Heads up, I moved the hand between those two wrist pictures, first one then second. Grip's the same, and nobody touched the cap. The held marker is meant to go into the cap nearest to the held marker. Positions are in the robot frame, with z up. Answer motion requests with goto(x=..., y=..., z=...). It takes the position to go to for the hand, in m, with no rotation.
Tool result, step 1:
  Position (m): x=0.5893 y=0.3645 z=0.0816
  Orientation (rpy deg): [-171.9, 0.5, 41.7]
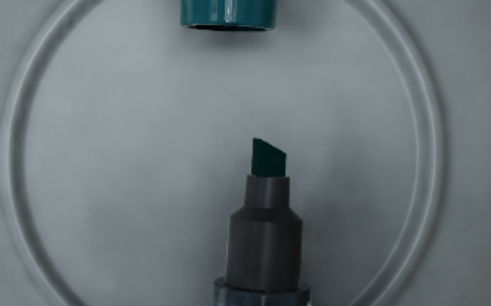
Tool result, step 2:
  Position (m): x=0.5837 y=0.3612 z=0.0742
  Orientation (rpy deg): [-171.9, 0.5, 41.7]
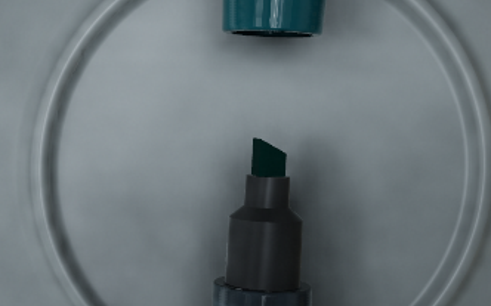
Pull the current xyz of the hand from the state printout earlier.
x=0.5837 y=0.3612 z=0.0742
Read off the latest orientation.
[-171.9, 0.5, 41.7]
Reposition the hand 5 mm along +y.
goto(x=0.5837, y=0.3662, z=0.0742)
